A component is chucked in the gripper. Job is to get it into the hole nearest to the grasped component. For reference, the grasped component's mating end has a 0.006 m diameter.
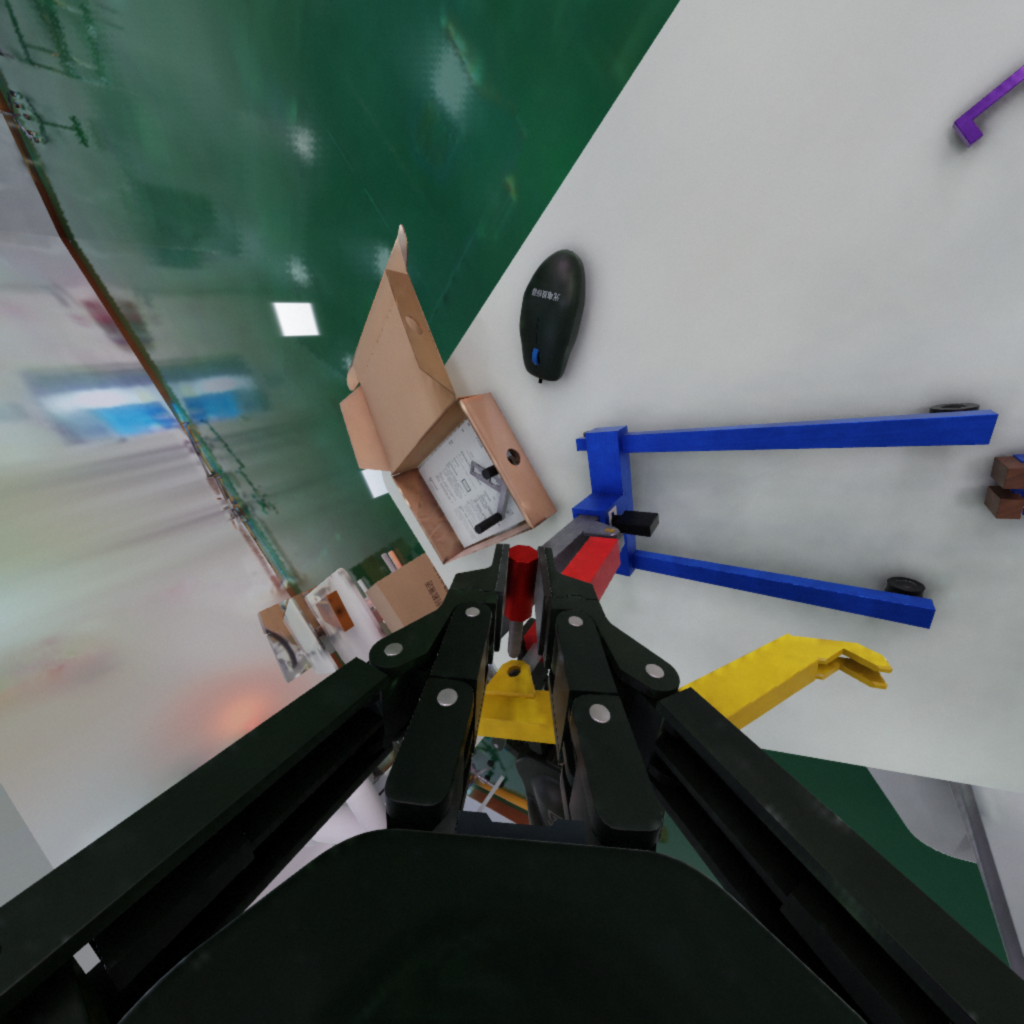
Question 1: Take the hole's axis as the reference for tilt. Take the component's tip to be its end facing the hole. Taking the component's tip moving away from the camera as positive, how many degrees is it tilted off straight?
9°
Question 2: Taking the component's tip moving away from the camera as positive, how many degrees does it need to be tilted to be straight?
-9°
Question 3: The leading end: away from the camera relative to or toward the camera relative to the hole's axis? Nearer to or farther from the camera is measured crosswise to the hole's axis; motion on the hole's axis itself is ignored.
toward
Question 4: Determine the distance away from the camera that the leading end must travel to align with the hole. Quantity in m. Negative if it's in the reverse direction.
+0.0024
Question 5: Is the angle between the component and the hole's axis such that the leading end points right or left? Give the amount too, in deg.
left, 13 degrees
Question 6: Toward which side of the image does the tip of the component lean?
Left
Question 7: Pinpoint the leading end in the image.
(513, 654)
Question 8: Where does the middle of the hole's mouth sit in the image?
(513, 670)
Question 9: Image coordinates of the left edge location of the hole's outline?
(507, 672)
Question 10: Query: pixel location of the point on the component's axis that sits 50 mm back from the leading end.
(521, 565)
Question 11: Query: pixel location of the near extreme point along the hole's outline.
(514, 675)
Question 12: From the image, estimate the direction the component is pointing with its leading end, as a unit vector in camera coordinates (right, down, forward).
[-0.06, 0.89, 0.44]
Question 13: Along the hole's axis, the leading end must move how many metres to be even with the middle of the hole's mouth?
0.0115 m
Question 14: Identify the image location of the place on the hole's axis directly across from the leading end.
(509, 651)
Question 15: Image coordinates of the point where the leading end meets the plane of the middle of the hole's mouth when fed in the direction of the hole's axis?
(518, 673)
